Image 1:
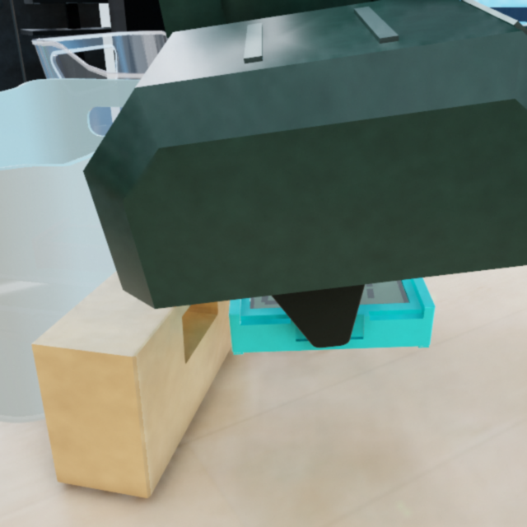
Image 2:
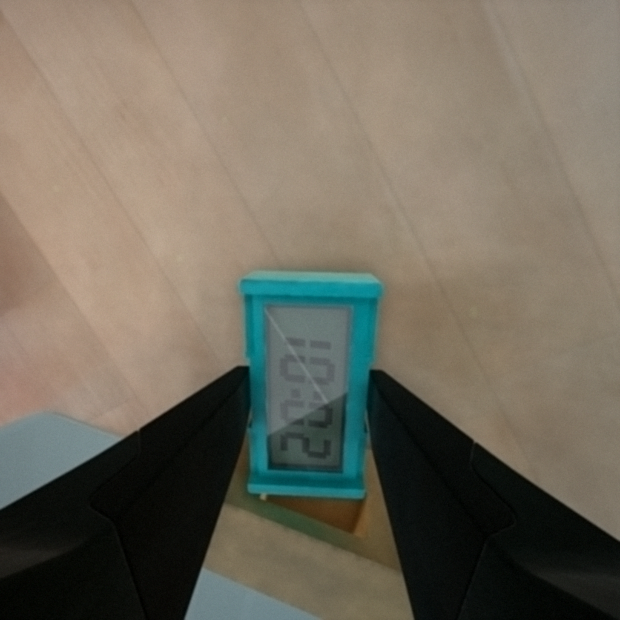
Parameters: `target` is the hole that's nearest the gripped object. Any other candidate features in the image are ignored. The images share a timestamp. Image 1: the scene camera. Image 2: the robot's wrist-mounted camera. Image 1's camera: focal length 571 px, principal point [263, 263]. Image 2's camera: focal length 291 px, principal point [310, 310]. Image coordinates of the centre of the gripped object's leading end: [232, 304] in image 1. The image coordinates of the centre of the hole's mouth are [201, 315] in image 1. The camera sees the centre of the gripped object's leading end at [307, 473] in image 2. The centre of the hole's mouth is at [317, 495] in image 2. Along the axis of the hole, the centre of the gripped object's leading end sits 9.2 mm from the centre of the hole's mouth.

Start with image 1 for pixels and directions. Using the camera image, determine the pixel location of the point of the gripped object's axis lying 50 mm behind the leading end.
[383, 298]
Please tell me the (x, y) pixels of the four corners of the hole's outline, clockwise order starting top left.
[216, 271], [218, 314], [185, 365], [181, 316]
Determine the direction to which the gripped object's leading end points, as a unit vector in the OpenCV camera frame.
[-1.00, 0.04, 0.02]
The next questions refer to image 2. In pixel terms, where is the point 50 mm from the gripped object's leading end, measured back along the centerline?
[310, 321]
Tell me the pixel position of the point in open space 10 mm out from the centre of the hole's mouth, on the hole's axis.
[324, 471]
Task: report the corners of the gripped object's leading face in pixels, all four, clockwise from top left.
[259, 452], [357, 456], [364, 499], [248, 493]
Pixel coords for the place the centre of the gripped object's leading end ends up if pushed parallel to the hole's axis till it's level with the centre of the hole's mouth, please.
[300, 496]
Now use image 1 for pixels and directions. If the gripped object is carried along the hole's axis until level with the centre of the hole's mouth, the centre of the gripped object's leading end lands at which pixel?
[206, 301]
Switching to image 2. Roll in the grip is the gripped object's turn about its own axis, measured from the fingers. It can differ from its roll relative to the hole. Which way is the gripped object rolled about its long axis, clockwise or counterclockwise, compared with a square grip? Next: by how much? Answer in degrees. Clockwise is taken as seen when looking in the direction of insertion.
clockwise, 0.6°
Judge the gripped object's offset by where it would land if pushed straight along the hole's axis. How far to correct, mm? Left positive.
-5.0 mm
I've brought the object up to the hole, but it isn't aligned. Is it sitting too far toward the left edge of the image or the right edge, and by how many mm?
The left edge, 5.0 mm
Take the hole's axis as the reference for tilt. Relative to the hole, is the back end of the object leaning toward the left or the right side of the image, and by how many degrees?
Toward the left side, 12.6 degrees
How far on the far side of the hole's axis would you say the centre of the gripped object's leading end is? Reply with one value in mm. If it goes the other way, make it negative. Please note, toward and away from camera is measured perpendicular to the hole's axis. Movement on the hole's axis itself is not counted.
-2.9
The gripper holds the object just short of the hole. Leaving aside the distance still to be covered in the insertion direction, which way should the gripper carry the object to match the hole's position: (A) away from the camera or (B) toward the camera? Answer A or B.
A
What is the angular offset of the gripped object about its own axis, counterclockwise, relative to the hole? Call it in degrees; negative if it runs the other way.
8.9
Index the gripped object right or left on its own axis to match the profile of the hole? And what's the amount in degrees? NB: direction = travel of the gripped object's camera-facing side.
left, 8.9°
